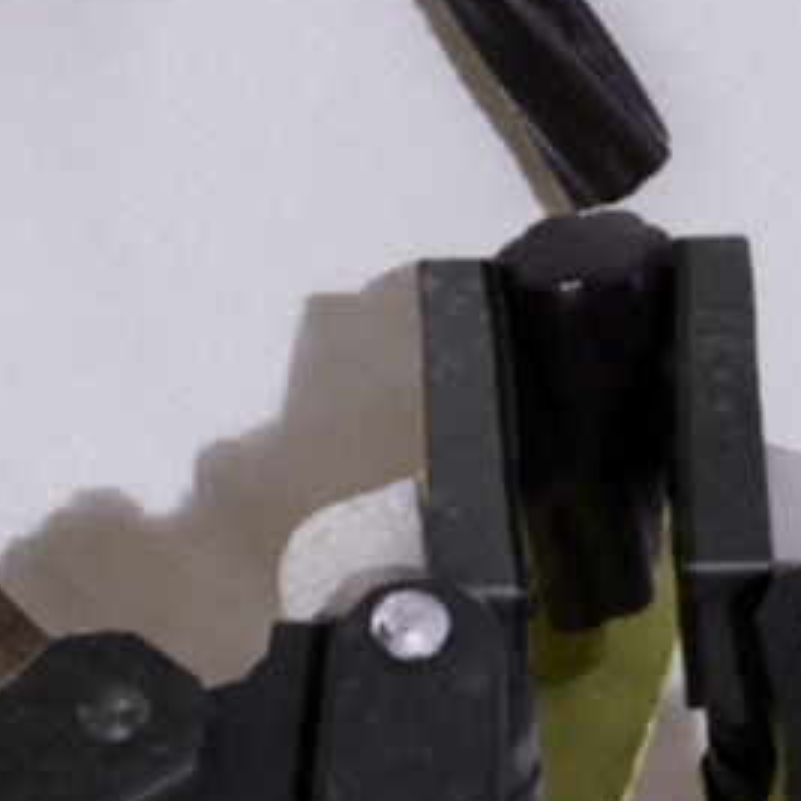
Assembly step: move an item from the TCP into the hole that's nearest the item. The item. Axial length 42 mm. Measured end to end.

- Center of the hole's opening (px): (522, 628)
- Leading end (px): (585, 591)
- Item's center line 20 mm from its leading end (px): (579, 436)
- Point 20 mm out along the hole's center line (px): (556, 482)

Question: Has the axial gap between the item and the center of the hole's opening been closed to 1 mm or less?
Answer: No
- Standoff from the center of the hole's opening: 5.8 mm
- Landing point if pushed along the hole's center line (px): (575, 630)

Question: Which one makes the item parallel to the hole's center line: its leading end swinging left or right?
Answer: Left

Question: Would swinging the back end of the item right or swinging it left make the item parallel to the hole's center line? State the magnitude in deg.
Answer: Right, 12 degrees

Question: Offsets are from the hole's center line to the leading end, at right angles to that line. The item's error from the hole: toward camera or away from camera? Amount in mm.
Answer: Away from camera, 1.6 mm.

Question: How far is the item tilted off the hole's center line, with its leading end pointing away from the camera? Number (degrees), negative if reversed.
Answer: +2
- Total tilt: 12 degrees
